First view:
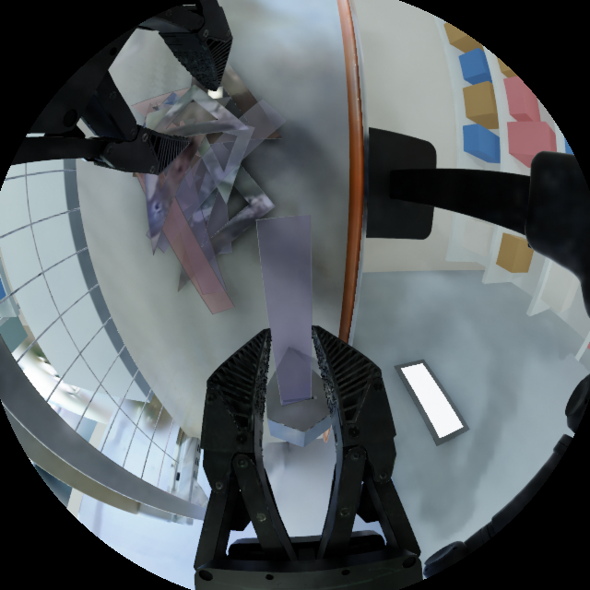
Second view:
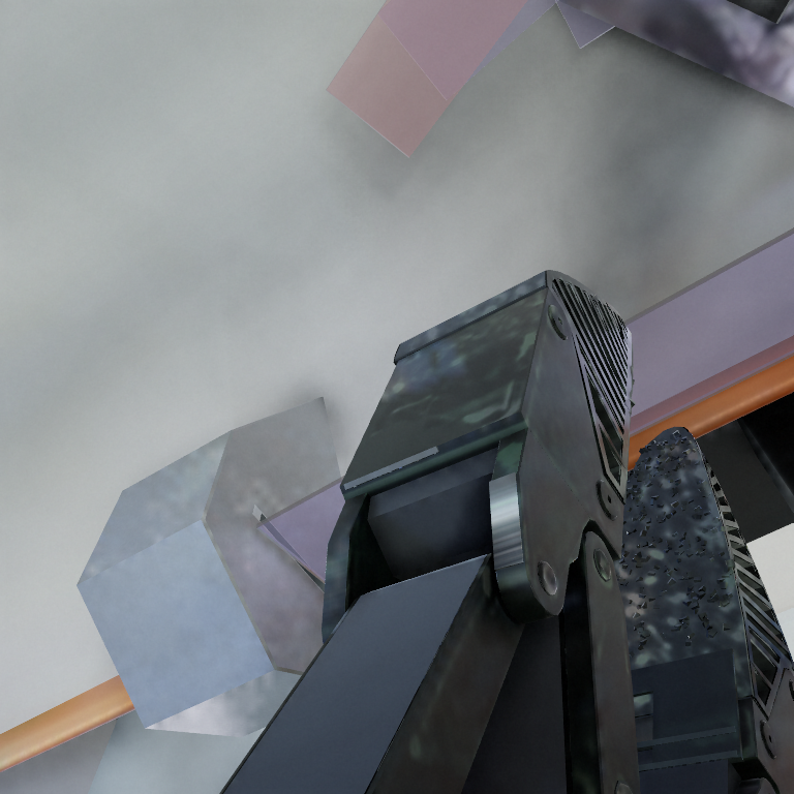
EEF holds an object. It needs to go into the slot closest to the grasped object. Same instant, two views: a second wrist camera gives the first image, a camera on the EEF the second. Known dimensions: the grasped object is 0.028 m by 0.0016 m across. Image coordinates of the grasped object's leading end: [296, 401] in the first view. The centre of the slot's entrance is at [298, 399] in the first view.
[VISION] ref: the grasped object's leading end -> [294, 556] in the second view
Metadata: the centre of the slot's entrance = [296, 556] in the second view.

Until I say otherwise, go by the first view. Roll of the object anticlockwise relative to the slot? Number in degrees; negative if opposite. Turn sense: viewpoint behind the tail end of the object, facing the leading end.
9

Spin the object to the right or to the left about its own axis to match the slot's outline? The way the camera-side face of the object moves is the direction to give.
Left

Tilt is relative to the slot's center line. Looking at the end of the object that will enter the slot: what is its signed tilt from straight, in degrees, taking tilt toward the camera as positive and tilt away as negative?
-2°

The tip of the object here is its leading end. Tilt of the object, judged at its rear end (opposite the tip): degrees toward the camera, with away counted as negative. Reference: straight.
2°

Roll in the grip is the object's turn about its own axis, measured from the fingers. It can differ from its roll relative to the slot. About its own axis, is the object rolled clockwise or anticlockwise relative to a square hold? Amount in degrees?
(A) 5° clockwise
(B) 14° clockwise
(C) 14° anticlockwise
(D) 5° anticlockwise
C

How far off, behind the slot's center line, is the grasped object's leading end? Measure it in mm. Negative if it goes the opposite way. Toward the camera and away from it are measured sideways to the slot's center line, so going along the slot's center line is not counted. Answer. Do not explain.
-3.9

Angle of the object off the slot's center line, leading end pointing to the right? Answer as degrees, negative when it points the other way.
2

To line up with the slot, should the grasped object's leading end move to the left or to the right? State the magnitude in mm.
1.8 mm right

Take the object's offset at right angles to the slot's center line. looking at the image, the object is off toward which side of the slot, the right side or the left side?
the left side
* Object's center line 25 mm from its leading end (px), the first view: [295, 387]
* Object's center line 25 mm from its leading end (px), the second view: [377, 513]
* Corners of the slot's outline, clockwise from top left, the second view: [261, 512], [329, 589], [328, 597], [259, 520]
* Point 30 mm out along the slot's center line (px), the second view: [397, 506]
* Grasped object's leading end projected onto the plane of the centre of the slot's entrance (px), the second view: [288, 559]
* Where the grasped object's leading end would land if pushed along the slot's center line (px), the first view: [296, 402]

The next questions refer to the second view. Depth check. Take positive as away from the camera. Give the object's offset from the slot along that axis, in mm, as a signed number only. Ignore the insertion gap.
-4.3

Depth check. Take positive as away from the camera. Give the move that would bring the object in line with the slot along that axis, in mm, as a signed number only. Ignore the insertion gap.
+4.3
